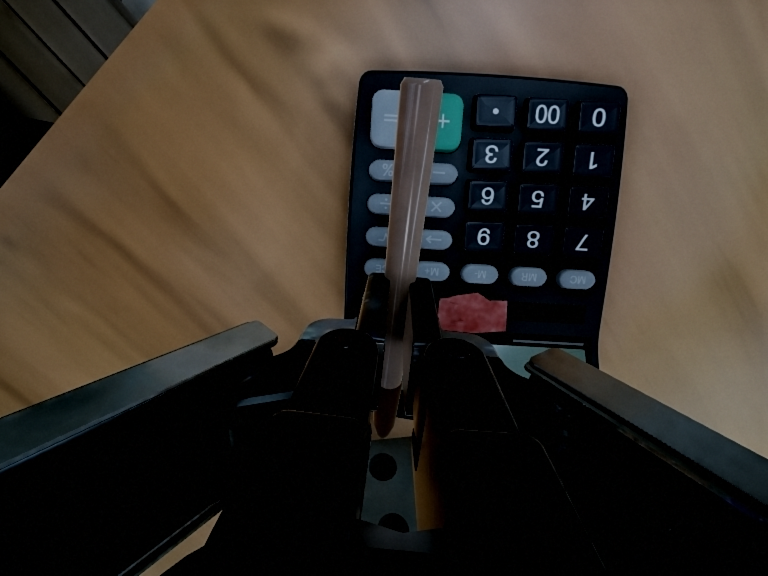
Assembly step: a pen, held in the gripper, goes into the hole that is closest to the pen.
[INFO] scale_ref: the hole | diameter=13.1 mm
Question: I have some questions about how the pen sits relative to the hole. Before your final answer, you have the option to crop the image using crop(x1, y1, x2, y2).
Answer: crop(320, 360, 450, 490)
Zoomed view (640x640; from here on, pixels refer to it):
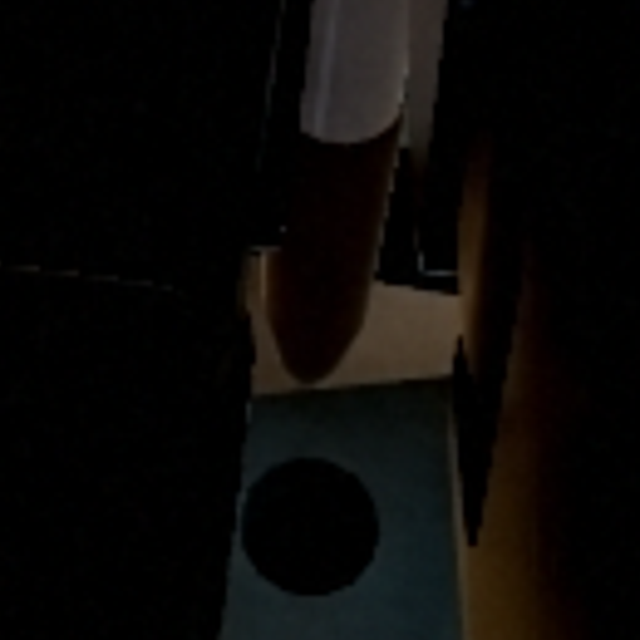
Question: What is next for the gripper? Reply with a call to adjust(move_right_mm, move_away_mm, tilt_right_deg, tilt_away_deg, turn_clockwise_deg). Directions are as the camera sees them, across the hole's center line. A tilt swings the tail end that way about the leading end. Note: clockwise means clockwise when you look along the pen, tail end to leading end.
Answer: adjust(1.8, 0.0, 0, 0, 0)
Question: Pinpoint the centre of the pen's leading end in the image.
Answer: [306, 376]
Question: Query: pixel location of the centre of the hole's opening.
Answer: [309, 524]
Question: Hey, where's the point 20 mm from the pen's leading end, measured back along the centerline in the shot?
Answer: [324, 220]
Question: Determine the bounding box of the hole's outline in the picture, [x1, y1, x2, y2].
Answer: [239, 457, 379, 595]
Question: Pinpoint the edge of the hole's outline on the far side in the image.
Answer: [317, 458]
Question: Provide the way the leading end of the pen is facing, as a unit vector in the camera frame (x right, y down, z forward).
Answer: [-0.07, 0.85, 0.52]
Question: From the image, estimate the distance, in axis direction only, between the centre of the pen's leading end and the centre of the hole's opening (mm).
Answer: 21.7
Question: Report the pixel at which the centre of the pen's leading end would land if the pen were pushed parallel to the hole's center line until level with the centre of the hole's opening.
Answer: [289, 520]
